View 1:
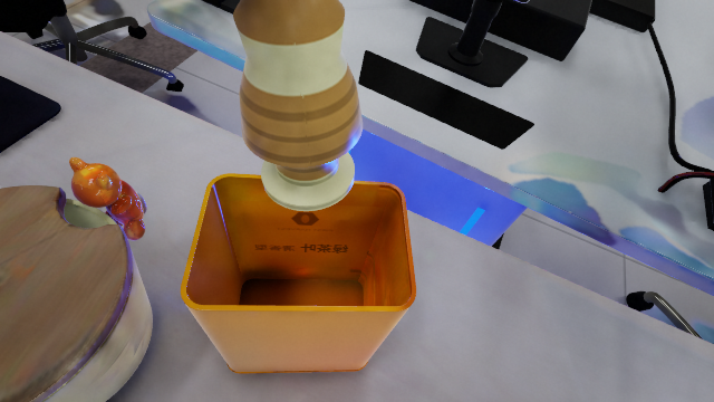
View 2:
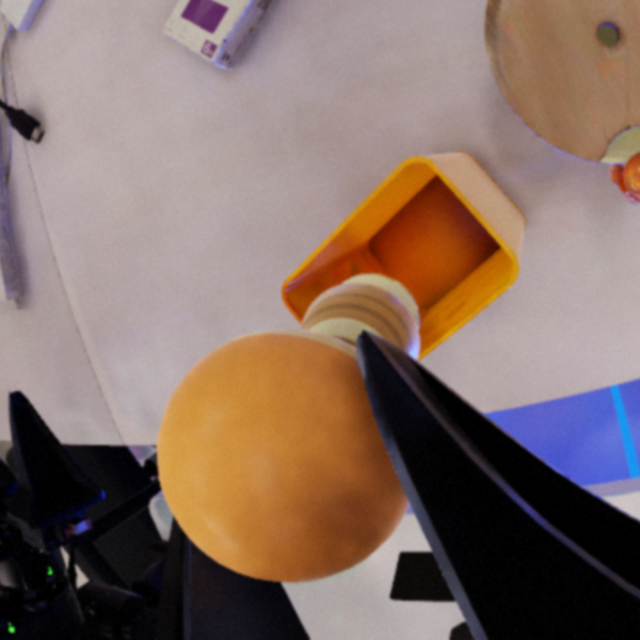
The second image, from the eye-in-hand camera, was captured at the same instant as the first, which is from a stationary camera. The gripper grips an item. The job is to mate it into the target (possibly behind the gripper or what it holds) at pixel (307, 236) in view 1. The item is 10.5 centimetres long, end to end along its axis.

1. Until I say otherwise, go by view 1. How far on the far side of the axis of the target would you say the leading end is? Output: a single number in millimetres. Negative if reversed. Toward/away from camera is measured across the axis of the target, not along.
4.0

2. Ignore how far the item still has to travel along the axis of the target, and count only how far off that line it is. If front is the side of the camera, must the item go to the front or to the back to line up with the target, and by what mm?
To the front, 4.0 mm.

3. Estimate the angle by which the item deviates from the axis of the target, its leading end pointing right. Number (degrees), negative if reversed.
7

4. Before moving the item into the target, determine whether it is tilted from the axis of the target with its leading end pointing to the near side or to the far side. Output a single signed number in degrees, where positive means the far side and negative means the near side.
-4

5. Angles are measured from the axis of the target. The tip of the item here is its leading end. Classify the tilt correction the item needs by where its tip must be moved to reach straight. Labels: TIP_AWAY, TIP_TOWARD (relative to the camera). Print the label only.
TIP_AWAY
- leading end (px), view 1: [309, 174]
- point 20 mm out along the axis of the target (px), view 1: [309, 209]
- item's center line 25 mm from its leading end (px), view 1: [301, 113]
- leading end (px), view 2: [372, 319]
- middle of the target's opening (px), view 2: [391, 283]
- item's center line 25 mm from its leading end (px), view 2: [356, 345]
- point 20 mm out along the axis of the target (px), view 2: [376, 298]
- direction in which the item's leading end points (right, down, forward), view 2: [0.24, -0.11, 0.97]
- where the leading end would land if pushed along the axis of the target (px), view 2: [400, 290]
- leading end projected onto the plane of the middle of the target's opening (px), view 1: [305, 228]

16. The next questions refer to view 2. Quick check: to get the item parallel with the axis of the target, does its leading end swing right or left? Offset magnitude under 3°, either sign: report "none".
right

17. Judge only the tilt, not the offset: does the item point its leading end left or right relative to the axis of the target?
left

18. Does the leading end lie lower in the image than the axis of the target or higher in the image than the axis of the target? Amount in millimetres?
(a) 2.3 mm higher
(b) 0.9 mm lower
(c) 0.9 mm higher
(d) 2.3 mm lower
d

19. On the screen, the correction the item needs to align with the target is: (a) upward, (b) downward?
(a) upward

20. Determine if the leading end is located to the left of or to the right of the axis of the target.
right

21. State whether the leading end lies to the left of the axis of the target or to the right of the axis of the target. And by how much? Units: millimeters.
3.3 mm right
